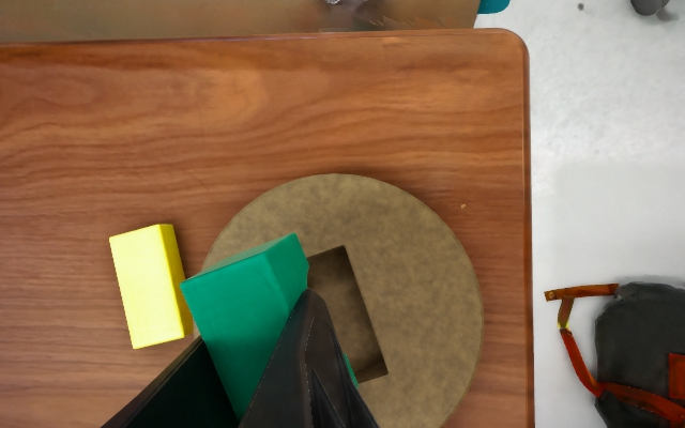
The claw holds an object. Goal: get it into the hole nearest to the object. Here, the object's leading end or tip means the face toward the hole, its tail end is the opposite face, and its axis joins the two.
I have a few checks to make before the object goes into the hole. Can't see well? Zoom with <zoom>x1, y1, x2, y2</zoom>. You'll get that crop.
<zoom>110, 38, 500, 428</zoom>
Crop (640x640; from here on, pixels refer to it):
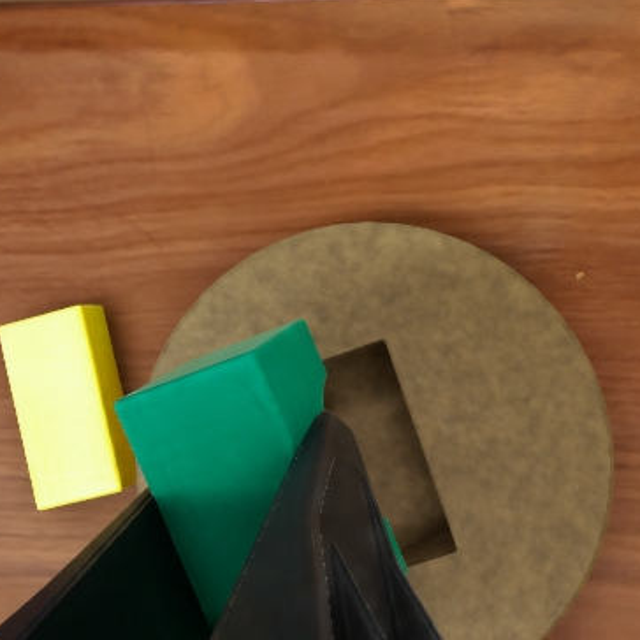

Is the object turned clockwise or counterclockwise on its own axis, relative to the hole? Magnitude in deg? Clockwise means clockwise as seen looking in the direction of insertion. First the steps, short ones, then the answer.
Across its leading end, its midline runs from [246, 339] to [349, 586]
Matched to the hole, that would run from [249, 338] to [346, 587]
So it's rolled about 1° counterclockwise
Answer: 1° counterclockwise

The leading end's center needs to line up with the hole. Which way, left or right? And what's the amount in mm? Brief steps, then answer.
Leading end at [298, 465], hole at [368, 461]
Gap along the axis ≈ 40.9 mm
Pushed straight in, it lands at [327, 431]
Its miss has a component of 40.5 px left
Scale that way ≈ 3.52 px/mm
Offset = 40.5 / 3.52 = 11.5 mm
Answer: 11.5 mm right

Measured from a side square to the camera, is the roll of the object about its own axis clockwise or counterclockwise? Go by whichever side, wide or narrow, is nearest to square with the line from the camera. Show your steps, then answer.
Across its leading end, its midline runs from [246, 339] to [349, 586]
Square to the camera, that would run from [190, 383] to [409, 548]
So it's rolled about 33° clockwise
Answer: clockwise

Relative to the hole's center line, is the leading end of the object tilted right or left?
right

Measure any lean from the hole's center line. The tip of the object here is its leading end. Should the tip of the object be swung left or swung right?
It should be swung left.

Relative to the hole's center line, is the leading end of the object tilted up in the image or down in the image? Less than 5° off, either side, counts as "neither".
up

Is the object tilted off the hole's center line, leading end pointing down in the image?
no

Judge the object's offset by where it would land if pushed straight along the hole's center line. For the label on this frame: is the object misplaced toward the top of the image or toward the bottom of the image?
Top

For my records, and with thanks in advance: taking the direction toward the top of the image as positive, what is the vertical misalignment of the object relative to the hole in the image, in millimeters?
+8.4 mm

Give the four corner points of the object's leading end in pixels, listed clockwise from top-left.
[189, 360], [305, 316], [409, 570], [292, 602]

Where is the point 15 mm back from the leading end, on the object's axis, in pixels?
[275, 497]

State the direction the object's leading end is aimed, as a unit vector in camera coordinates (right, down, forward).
[0.18, -0.15, 0.97]

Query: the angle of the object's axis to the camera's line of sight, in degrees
30
